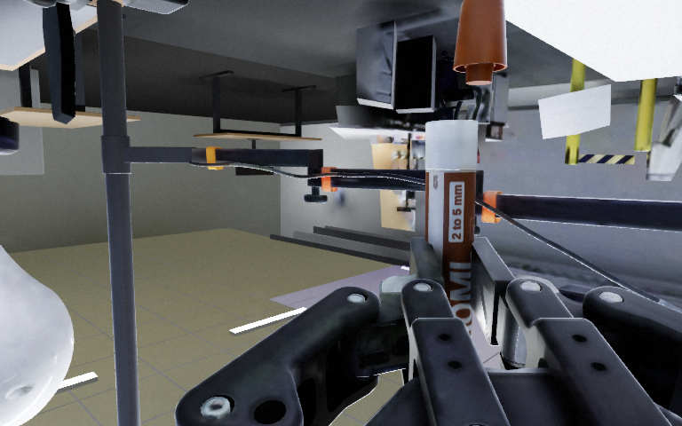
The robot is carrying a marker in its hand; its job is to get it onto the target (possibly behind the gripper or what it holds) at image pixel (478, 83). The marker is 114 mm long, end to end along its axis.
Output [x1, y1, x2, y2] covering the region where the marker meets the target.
[370, 40, 540, 210]
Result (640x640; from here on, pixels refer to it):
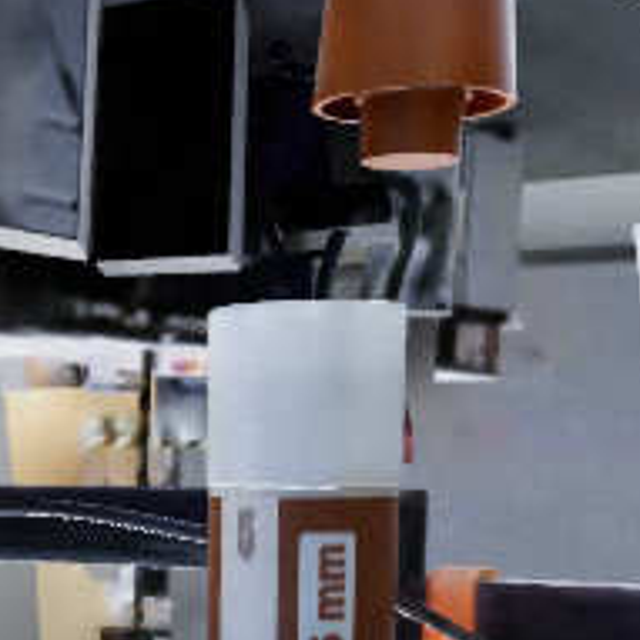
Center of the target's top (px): (409, 162)
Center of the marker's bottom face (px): (306, 307)
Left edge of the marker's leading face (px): (209, 310)
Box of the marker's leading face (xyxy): [208, 299, 406, 315]
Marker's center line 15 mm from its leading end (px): (303, 469)
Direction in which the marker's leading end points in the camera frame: [-0.01, -0.99, -0.12]

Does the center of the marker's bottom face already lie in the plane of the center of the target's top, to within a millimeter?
No
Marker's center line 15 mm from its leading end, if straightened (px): (300, 469)
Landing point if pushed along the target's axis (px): (312, 147)

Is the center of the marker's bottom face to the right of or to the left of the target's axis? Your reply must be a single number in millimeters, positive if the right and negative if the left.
-8.9

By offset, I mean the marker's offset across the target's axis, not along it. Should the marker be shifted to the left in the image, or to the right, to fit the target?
It should be shifted to the right.

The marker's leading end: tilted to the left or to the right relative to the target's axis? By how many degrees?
1° left

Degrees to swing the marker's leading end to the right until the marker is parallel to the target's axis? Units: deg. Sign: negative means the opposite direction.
+1

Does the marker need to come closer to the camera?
No.

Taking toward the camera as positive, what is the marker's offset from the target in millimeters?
9.5 mm
